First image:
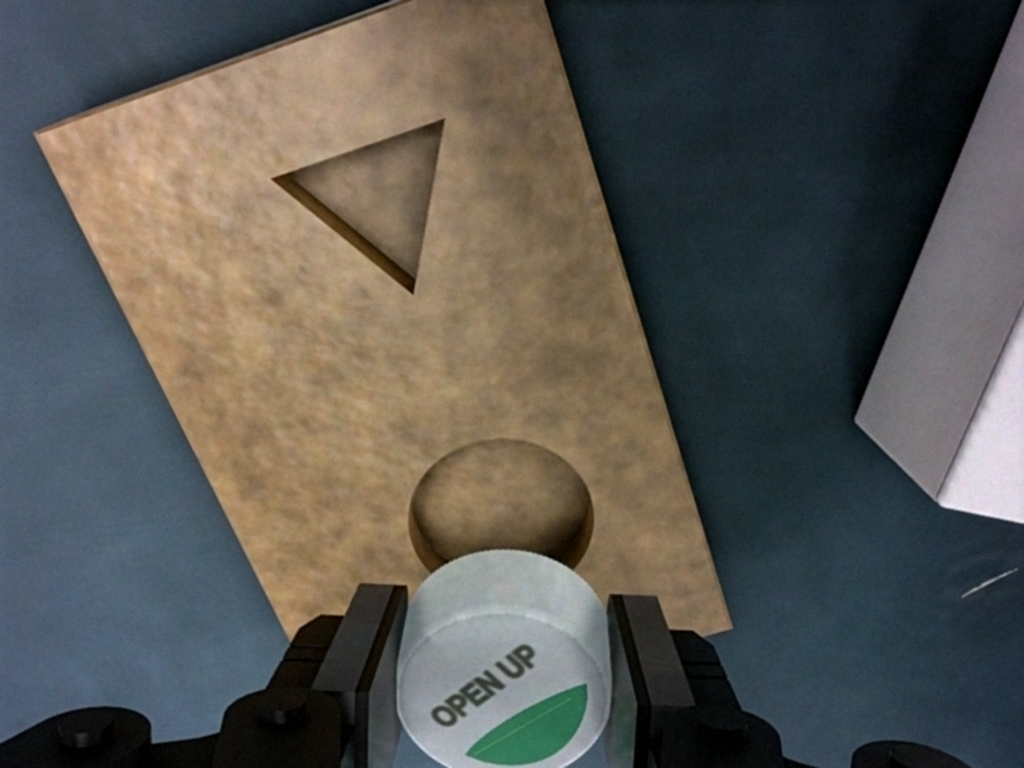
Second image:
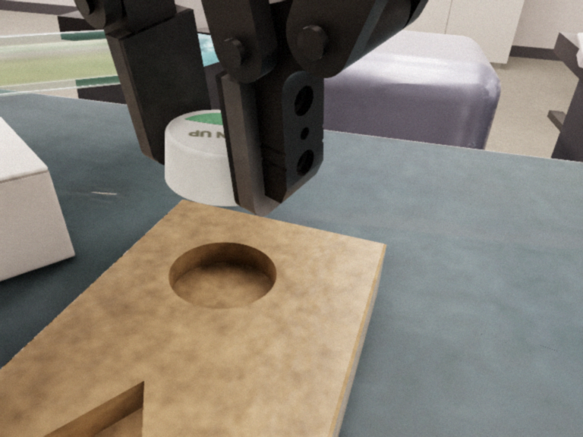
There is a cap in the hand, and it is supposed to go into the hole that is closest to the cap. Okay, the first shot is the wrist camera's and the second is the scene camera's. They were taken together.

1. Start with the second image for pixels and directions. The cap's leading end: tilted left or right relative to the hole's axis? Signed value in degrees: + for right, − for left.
-3
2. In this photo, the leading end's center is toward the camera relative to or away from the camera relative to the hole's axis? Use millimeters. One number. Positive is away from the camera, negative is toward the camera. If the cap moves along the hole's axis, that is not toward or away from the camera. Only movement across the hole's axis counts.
1
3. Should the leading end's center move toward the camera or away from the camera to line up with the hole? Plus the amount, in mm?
toward, 1 mm
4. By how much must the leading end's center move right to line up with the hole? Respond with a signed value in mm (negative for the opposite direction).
0
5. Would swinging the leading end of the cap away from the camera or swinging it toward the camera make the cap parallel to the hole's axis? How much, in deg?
toward, 2°
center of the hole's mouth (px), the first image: (501, 522)
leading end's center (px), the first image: (506, 636)
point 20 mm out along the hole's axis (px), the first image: (503, 585)
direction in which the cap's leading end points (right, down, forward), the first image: [0.04, -0.40, 0.92]
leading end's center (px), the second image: (222, 177)
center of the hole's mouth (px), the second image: (223, 272)
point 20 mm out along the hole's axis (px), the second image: (222, 217)
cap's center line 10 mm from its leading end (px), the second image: (224, 144)
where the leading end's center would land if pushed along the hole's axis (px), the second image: (223, 271)
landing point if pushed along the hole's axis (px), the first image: (502, 524)
